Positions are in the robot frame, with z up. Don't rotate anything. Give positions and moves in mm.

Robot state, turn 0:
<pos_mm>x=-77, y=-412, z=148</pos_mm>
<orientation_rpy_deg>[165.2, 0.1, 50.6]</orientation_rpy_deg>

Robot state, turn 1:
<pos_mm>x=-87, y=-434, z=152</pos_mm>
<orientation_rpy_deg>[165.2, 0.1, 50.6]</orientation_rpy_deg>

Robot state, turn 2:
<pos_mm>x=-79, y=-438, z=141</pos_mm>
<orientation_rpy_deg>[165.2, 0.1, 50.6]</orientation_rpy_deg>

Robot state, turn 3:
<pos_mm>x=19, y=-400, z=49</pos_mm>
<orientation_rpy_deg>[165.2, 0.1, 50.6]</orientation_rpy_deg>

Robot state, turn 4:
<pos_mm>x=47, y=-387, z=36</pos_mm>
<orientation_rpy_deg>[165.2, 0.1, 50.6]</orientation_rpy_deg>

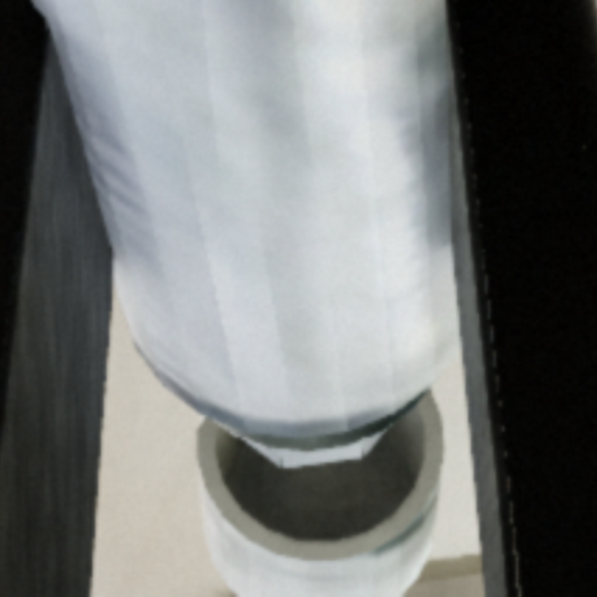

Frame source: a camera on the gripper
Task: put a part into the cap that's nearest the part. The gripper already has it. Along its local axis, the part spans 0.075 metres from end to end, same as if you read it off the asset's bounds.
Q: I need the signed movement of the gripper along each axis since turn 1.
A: x=134, y=47, z=-116

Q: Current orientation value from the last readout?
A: [165.2, 0.1, 50.6]
